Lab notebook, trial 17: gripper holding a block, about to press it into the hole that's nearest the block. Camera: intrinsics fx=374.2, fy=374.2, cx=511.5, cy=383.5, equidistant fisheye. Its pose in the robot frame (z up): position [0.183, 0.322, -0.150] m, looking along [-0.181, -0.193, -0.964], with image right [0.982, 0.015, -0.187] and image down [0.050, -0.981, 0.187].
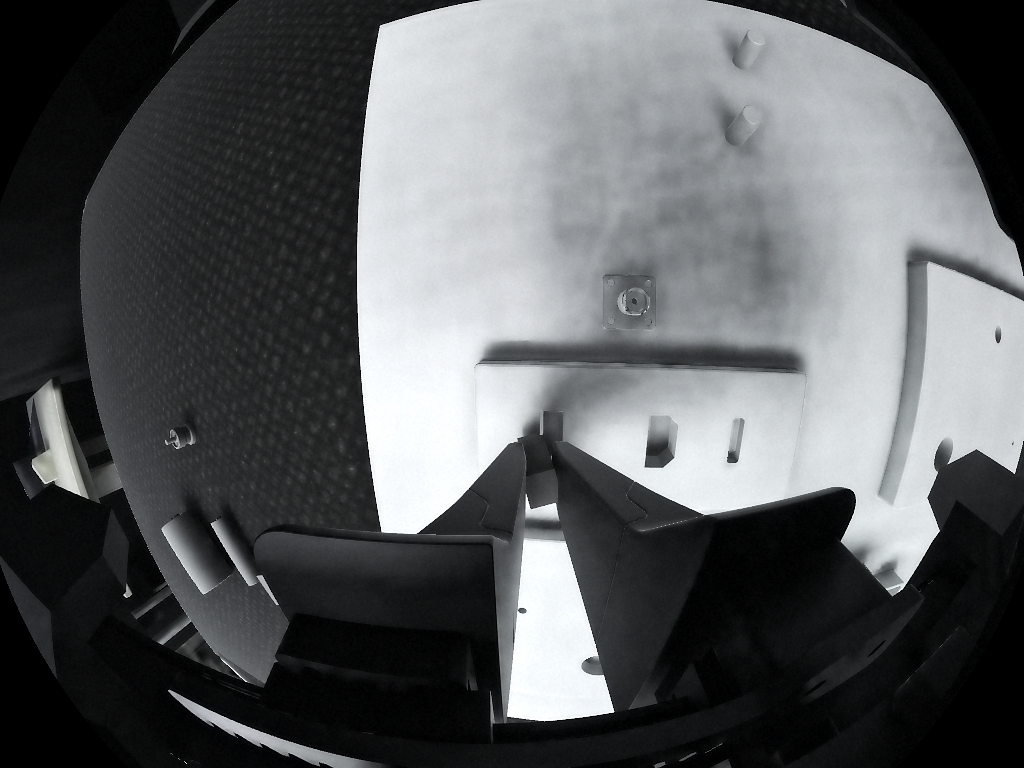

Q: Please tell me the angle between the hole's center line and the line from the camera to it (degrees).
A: 20 degrees
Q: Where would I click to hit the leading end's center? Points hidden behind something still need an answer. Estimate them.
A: (533, 461)
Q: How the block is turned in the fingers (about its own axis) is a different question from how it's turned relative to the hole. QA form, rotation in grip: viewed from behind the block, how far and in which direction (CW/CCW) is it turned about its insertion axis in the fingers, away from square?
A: 14° CCW
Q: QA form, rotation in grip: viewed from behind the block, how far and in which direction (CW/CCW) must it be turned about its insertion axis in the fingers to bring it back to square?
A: 14° CW
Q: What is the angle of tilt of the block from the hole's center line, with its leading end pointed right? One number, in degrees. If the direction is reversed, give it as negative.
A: -11
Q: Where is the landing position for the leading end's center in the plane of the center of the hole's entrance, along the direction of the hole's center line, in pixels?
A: (534, 458)
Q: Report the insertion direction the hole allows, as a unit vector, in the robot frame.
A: [0.00, 0.00, -1.00]
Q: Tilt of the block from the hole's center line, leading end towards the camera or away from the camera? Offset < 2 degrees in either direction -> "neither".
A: Away
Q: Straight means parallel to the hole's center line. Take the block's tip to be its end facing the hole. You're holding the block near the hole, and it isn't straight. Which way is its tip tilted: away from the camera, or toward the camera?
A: away
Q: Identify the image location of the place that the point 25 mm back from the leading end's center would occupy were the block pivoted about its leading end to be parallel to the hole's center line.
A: (520, 496)
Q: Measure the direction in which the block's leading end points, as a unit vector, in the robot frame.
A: [-0.22, -0.11, -0.97]
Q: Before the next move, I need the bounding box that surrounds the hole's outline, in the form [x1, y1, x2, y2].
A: [539, 410, 563, 467]
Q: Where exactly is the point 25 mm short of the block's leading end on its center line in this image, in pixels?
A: (542, 488)
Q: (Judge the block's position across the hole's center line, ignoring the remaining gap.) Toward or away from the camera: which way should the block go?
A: Toward the camera
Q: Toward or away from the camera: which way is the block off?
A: Away from the camera
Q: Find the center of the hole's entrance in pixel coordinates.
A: (551, 439)
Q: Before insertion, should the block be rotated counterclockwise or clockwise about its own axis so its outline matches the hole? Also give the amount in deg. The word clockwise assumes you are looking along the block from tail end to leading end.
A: Clockwise, 15 degrees
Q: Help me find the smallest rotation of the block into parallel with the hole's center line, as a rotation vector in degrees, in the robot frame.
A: [6, -13, 0]
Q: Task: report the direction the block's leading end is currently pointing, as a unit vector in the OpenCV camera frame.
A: [-0.04, -0.09, 1.00]
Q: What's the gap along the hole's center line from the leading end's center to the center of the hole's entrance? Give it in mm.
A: 2.5 mm
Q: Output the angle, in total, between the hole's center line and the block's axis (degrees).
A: 14 degrees
